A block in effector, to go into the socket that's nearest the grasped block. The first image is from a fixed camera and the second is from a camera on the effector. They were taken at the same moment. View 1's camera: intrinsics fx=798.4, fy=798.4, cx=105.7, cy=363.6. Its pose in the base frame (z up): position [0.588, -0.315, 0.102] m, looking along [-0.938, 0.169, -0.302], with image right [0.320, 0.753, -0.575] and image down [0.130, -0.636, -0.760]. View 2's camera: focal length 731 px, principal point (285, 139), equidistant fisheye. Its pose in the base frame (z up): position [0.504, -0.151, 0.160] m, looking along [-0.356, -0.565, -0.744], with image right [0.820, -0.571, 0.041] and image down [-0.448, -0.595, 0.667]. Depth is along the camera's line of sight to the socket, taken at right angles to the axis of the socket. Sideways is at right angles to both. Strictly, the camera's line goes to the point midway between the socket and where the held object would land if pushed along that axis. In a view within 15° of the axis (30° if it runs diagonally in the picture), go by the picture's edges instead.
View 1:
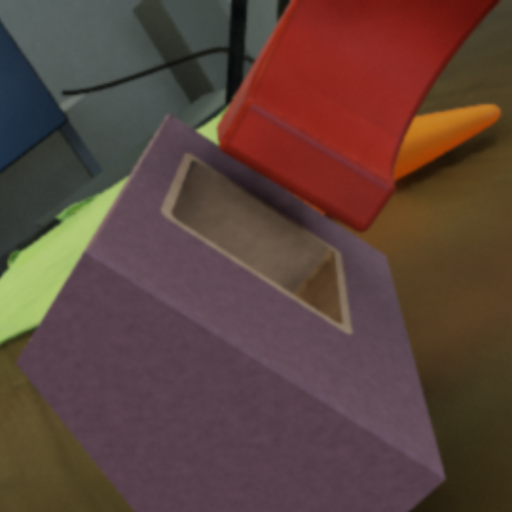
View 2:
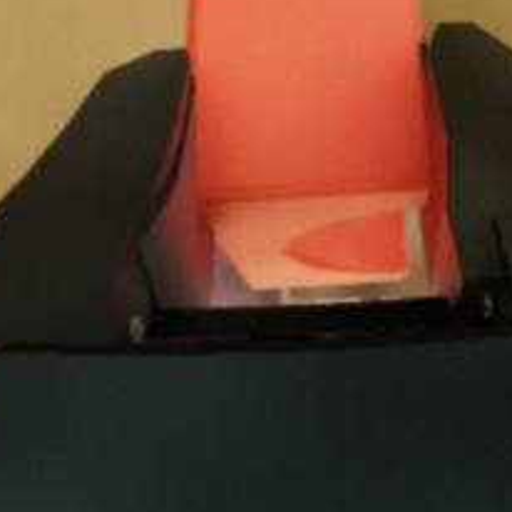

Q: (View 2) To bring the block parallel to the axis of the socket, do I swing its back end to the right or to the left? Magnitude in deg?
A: Right, 7°
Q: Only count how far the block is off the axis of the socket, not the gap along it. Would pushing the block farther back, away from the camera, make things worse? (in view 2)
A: No
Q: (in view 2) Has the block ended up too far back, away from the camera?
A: No
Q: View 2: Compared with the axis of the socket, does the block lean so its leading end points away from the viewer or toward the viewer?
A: Away
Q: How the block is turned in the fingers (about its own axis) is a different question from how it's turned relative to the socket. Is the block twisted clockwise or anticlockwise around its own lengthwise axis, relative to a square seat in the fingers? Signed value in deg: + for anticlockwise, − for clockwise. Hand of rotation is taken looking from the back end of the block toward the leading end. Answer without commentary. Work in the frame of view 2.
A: 0
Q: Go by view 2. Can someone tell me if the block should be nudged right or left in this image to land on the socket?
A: It should be nudged right.
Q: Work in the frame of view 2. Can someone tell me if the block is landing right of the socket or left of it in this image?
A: It's landing left of it.
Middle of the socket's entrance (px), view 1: (261, 235)
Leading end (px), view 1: (283, 179)
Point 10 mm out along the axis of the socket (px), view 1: (295, 190)
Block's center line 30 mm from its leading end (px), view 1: (380, 27)
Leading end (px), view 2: (323, 210)
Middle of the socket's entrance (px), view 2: (370, 217)
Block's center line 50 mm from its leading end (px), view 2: (303, 104)
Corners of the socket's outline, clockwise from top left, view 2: (285, 141), (441, 141), (457, 295), (289, 300)
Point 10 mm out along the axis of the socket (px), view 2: (378, 201)
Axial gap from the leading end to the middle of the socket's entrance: 7.9 mm
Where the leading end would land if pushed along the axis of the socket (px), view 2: (319, 222)
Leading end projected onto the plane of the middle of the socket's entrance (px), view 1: (258, 212)
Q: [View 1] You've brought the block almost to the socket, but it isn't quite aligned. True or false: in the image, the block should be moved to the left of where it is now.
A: False
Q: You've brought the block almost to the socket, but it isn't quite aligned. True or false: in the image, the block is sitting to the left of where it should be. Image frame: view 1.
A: True
